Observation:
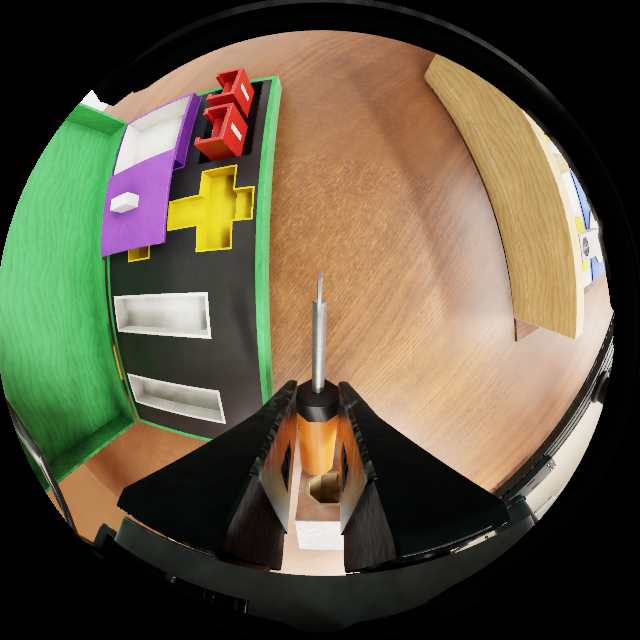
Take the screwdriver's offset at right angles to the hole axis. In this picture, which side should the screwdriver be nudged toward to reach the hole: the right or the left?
It should be nudged toward the right.

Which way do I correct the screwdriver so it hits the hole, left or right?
right

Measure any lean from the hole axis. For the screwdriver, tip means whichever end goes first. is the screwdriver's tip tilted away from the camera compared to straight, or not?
yes

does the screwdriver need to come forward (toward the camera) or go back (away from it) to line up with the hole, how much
forward, 16.8 mm

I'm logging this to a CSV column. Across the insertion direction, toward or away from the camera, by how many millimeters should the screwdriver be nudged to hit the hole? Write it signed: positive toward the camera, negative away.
16.8

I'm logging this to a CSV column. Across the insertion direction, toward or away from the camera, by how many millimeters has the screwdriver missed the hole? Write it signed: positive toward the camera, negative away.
-16.8
